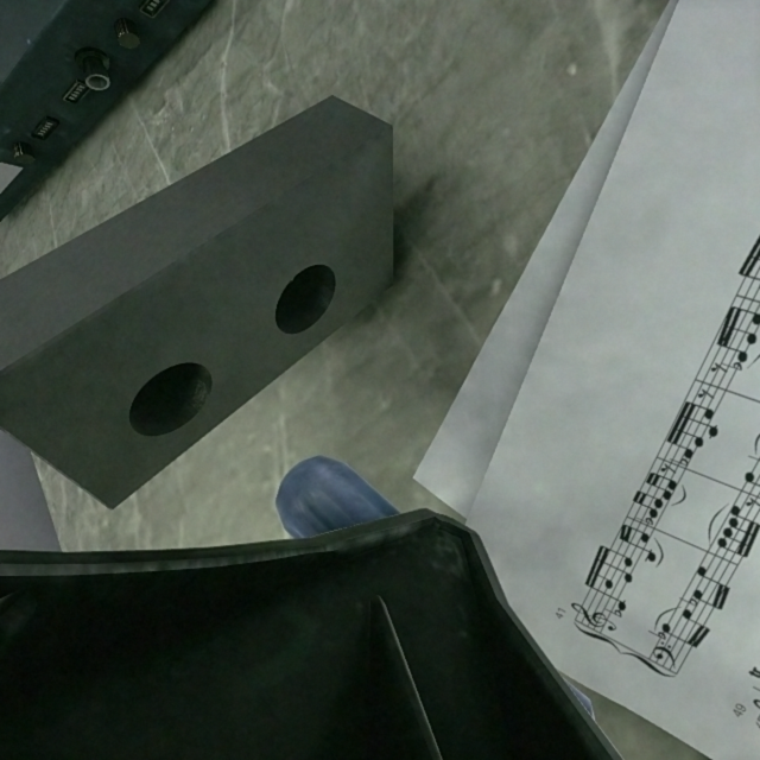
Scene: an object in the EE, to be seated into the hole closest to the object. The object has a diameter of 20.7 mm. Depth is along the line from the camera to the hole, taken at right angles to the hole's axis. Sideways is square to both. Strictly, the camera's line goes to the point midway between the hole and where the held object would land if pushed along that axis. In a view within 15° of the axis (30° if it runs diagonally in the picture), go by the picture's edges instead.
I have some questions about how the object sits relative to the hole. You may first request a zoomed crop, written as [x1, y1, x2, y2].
[100, 320, 480, 700]
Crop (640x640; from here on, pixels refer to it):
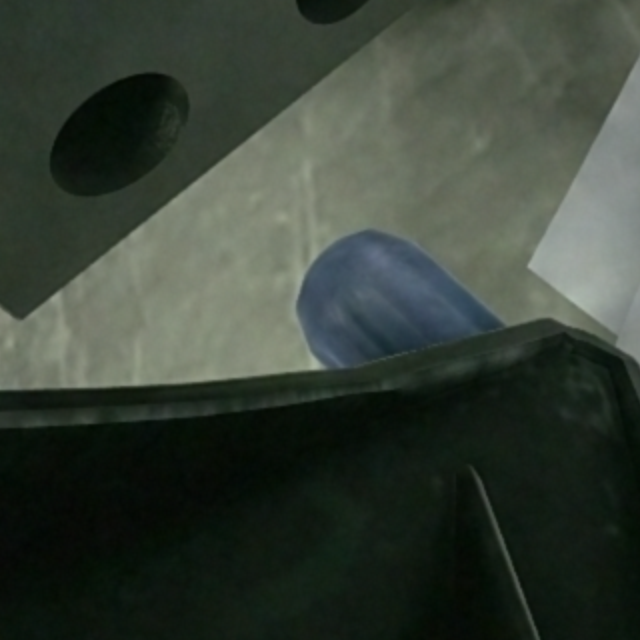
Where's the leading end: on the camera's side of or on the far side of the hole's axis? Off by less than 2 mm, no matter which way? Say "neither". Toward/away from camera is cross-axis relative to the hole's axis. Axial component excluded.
far side
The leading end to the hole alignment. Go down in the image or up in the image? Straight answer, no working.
down
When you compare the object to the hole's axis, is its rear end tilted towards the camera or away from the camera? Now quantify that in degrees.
1° away
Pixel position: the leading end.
(330, 263)
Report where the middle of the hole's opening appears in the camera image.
(123, 136)
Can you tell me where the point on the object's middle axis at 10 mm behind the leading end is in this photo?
(377, 309)
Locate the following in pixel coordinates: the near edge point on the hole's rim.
(85, 100)
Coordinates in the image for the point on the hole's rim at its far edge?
(156, 166)
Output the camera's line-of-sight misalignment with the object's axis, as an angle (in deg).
68
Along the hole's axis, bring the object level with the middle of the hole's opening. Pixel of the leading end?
(185, 124)
